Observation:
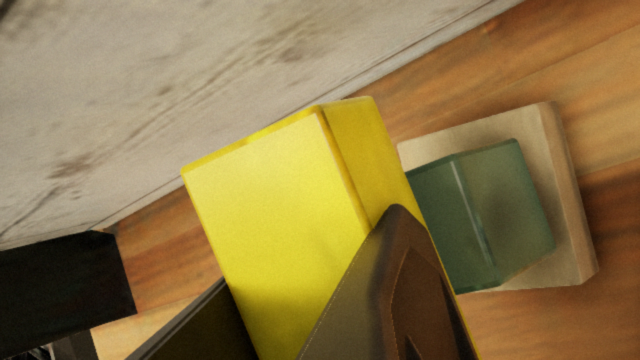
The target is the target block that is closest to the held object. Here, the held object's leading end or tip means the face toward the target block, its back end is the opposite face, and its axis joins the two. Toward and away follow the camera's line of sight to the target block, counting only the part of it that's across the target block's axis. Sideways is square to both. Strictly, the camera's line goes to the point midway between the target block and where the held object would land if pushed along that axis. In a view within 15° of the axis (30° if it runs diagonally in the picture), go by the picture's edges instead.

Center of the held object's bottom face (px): (367, 255)
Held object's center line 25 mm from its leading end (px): (323, 296)
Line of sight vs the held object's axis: 24°
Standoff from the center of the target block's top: 14 mm
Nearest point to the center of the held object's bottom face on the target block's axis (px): (381, 252)
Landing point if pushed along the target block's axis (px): (406, 239)

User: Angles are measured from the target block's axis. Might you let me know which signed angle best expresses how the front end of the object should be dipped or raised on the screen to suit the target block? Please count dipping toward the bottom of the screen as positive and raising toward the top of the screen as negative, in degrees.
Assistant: +8°

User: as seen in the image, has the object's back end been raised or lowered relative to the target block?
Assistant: it's been lowered.

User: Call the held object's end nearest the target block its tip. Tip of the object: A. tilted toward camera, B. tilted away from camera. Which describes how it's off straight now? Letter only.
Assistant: B

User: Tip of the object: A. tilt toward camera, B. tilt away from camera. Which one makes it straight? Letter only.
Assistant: A

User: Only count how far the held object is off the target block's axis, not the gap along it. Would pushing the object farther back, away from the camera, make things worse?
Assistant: Yes

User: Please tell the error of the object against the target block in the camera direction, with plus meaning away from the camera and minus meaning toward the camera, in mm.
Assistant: +4 mm

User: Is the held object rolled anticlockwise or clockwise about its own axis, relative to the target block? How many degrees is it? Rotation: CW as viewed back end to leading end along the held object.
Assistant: 0°
